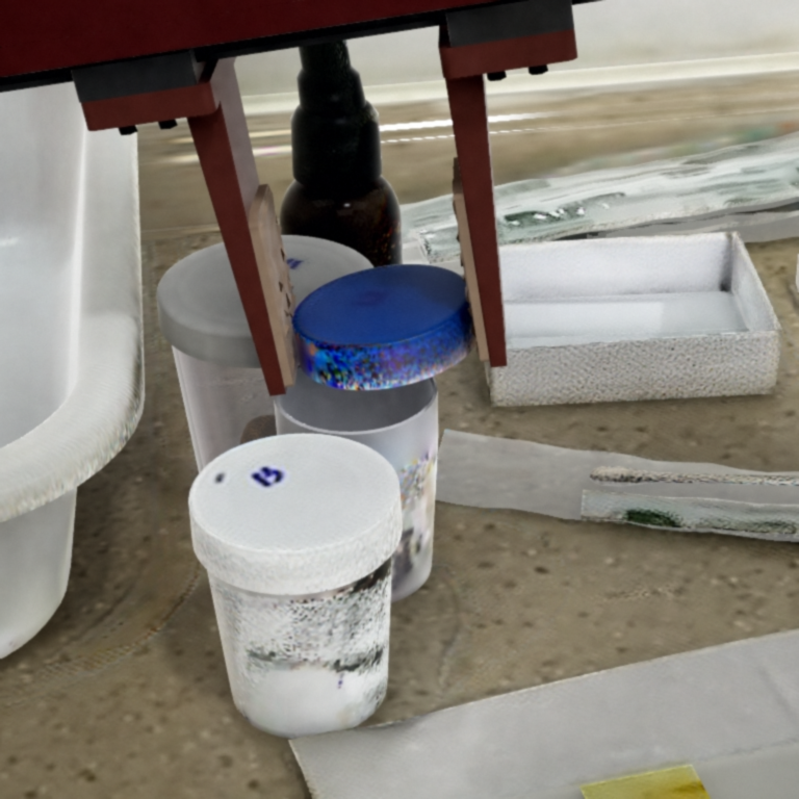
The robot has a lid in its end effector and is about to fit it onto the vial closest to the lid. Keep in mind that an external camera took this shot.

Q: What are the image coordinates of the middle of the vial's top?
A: (355, 389)
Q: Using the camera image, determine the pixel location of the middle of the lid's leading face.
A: (389, 345)
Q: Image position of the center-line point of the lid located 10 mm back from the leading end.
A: (381, 305)
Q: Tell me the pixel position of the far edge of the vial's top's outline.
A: (354, 348)
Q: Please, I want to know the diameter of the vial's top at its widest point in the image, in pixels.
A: 163 px
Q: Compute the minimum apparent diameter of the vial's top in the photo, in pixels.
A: 83 px
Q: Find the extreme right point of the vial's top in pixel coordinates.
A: (437, 385)
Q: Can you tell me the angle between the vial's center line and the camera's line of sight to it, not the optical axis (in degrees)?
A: 59.3°
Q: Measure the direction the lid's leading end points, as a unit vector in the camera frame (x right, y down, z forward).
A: [0.16, 0.86, 0.47]
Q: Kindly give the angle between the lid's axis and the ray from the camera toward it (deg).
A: 63.5°
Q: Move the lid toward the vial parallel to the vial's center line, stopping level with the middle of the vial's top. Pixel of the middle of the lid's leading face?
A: (390, 385)
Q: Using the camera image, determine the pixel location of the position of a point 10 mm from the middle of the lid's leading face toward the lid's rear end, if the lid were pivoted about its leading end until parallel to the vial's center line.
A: (387, 305)
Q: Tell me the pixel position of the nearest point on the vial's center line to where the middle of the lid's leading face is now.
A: (353, 349)
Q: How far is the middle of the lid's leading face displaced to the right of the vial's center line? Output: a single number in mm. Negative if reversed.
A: 8
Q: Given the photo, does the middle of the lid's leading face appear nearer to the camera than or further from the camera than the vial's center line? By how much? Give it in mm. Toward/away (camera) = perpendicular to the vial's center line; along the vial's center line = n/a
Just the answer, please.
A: further, 1 mm
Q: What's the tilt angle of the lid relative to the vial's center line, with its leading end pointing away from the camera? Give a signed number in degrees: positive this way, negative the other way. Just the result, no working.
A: -2.6
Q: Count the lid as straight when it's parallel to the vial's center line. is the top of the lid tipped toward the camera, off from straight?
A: no
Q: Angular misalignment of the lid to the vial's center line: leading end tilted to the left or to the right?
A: right
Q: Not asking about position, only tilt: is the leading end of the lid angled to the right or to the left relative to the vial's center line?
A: right
